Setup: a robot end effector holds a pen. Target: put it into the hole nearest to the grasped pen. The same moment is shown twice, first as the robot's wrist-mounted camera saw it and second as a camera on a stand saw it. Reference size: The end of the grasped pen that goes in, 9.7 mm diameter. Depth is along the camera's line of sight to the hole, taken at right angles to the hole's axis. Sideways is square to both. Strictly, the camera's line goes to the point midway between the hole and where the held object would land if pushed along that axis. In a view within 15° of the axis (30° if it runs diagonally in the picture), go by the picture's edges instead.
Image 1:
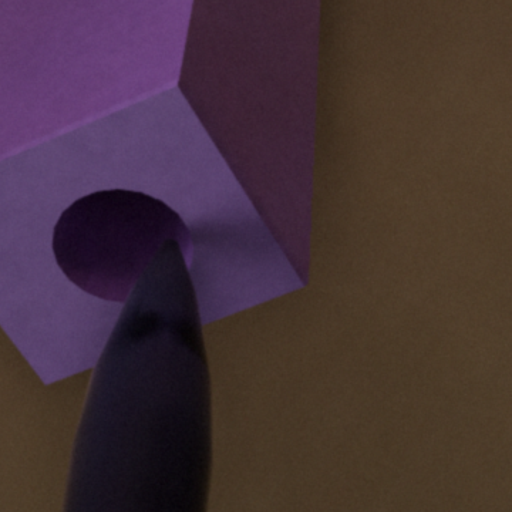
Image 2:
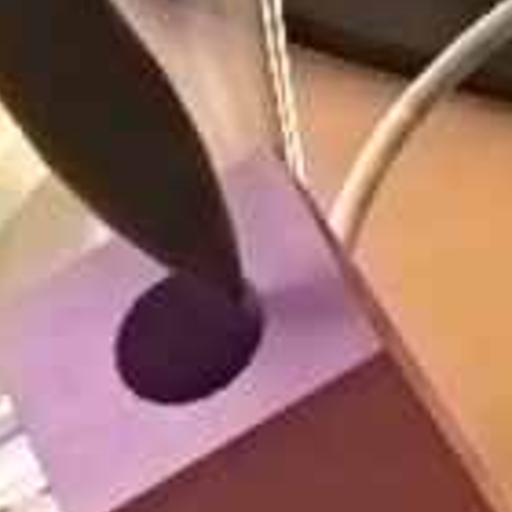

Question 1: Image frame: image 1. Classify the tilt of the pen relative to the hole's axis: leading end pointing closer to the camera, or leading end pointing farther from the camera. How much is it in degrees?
closer, 2 deg

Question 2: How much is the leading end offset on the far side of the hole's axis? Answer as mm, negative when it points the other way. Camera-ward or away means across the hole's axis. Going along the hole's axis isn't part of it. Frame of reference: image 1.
-2.3

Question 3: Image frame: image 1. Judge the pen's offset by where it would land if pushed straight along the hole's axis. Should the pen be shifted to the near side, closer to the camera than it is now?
No

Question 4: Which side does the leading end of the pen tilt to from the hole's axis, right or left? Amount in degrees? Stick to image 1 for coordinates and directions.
left, 1 deg
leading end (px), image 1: [170, 245]
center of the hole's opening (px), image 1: [122, 247]
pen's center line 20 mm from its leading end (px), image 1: [146, 429]
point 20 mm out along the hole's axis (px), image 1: [88, 418]
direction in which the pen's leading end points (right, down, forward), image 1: [0.03, -0.56, 0.83]
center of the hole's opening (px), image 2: [189, 334]
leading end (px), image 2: [236, 295]
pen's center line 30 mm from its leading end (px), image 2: [59, 56]
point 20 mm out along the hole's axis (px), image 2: [72, 174]
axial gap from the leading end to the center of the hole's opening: 1.7 mm
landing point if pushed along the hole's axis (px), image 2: [245, 307]
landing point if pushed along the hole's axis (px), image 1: [172, 233]

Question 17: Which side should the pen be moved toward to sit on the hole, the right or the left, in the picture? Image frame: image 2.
left
